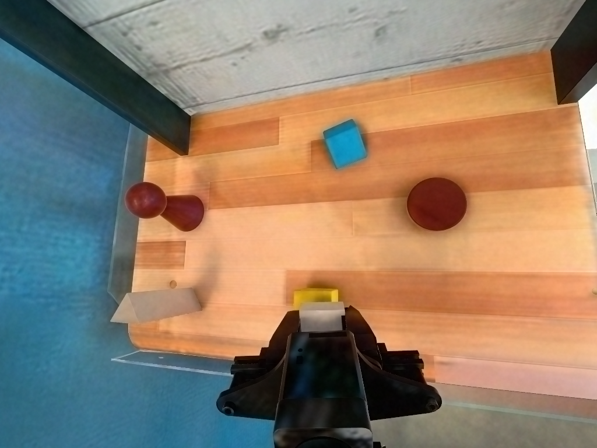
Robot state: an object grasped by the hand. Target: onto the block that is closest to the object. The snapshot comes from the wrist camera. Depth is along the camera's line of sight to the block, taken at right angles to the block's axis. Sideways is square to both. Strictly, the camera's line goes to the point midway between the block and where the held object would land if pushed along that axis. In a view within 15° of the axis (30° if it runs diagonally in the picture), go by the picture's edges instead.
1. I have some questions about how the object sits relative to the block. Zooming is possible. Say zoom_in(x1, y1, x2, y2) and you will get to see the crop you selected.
zoom_in(270, 270, 400, 400)
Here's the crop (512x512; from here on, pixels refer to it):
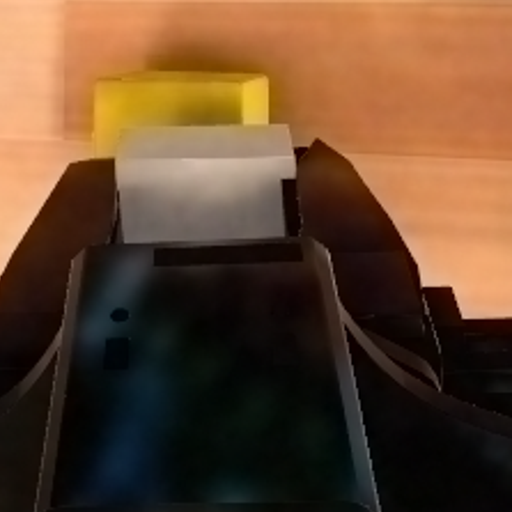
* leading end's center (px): (207, 205)
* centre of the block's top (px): (165, 159)
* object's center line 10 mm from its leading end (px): (207, 232)
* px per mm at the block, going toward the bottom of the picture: 5.5
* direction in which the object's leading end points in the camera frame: [0.07, -0.10, 0.99]
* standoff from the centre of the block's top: 12 mm
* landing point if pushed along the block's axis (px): (221, 195)

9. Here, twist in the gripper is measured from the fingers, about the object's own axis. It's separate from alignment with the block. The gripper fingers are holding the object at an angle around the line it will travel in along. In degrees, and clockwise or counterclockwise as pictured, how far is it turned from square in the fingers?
2 degrees, clockwise

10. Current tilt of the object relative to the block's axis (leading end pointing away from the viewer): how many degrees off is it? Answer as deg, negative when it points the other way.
+3

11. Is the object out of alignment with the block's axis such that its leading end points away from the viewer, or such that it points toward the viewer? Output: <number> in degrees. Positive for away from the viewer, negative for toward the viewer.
+3

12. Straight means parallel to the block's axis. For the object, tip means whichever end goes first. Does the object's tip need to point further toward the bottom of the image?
Yes

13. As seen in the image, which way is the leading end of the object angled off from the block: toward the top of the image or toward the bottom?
top

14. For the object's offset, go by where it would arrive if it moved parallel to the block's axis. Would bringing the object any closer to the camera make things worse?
Yes
